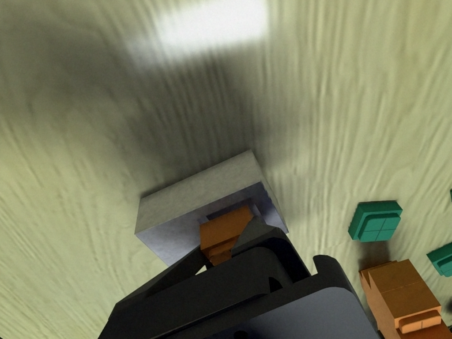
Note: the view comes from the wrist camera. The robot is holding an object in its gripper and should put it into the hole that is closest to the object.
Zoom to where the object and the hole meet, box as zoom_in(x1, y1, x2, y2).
zoom_in(180, 110, 350, 280)
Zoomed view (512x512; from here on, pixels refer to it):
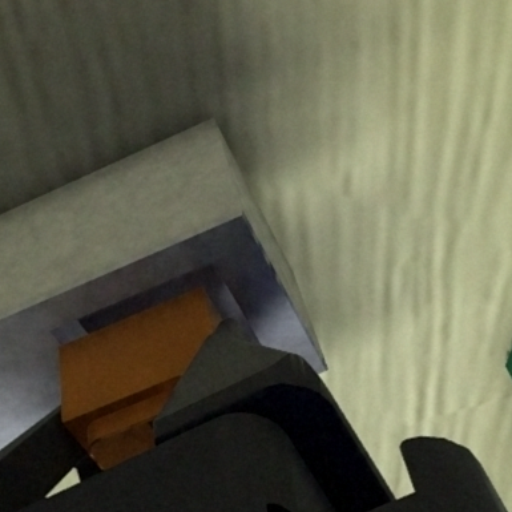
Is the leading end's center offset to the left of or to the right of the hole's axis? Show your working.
Leading end at (162, 364), hole at (166, 350)
Gap along the axis ≈ 1.7 mm
Pushed straight in, it lands at (161, 358)
Its miss has a component of 7.0 px to the left
Scale that way ≈ 4.83 px/mm
Offset = 7.0 / 4.83 = 1.4 mm
So: left
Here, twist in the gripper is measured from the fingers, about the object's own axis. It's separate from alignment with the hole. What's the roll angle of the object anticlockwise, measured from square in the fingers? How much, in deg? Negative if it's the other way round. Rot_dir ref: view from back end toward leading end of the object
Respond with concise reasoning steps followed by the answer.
Across its leading end, its midline runs from (93, 392) to (232, 336)
Square in the fingers, that would run from (97, 396) to (229, 332)
So it's rolled about 5° clockwise
So: -5
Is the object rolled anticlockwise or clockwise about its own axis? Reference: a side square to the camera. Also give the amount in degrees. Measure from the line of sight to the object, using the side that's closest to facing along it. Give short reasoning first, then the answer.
Across its leading end, its midline runs from (93, 392) to (232, 336)
Square to the camera, that would run from (86, 378) to (237, 351)
So it's rolled about 18° anticlockwise
So: anticlockwise, 18°
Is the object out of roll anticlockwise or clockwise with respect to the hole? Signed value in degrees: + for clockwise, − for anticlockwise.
0
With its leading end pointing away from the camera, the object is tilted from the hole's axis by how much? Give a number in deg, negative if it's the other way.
2
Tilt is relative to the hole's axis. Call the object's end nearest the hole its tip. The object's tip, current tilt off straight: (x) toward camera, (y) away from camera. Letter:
y
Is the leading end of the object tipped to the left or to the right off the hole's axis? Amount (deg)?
0°
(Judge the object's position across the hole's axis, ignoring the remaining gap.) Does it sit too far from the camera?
Yes.
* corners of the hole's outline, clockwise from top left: (49, 330), (212, 261), (275, 368), (127, 426)
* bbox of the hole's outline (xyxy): [49, 261, 275, 426]
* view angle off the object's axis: 48°
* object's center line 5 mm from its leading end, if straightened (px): (165, 383)
